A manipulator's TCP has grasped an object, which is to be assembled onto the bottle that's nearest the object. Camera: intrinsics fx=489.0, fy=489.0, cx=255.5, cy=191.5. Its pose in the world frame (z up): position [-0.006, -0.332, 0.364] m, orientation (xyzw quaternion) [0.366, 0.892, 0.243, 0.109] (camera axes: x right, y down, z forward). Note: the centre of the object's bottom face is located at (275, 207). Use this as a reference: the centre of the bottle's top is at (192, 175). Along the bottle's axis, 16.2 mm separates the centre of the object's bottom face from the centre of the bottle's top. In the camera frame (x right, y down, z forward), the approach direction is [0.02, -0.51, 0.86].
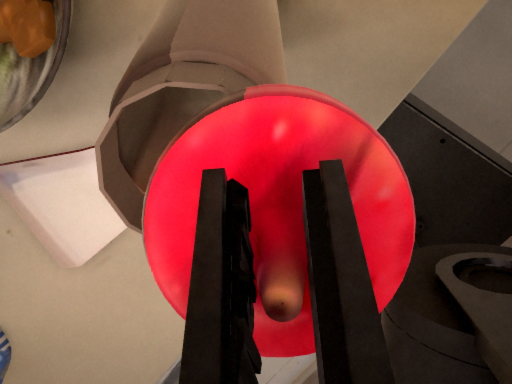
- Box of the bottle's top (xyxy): [94, 81, 289, 251]
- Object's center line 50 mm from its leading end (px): (277, 274)
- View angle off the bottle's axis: 30.1 degrees
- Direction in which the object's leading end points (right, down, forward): [0.03, -0.17, 0.98]
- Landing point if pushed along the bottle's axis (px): (274, 176)
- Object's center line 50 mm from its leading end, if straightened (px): (281, 372)
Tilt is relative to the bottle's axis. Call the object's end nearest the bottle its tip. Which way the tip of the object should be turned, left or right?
It should be turned to the left.
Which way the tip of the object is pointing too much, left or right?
It points too much to the right.
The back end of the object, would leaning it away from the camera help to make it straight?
Yes
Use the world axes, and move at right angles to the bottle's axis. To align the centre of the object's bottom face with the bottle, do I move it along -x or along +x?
+x
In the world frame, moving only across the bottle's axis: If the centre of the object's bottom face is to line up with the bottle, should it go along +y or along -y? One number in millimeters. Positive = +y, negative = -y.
-16.5
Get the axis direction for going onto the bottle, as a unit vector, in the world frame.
[0.00, 0.00, -1.00]
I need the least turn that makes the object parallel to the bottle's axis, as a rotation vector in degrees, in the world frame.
[-16, 14, 0]
